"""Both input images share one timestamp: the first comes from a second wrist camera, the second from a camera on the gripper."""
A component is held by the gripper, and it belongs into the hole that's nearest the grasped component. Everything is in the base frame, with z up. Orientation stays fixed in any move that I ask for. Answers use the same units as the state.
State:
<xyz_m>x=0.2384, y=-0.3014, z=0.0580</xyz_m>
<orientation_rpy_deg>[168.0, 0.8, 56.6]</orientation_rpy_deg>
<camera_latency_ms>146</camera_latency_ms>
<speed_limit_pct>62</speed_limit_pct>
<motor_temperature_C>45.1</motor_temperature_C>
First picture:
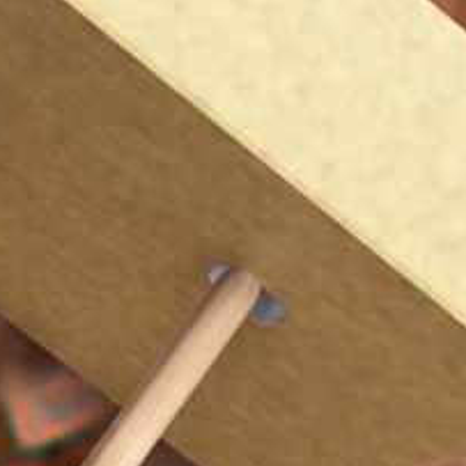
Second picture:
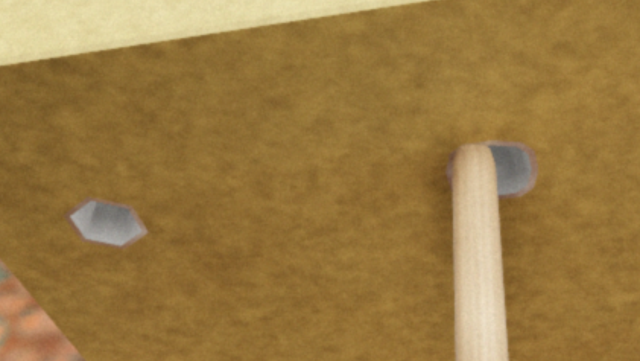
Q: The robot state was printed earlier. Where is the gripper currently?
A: x=0.2384, y=-0.3014, z=0.0580
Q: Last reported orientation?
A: [168.0, 0.8, 56.6]
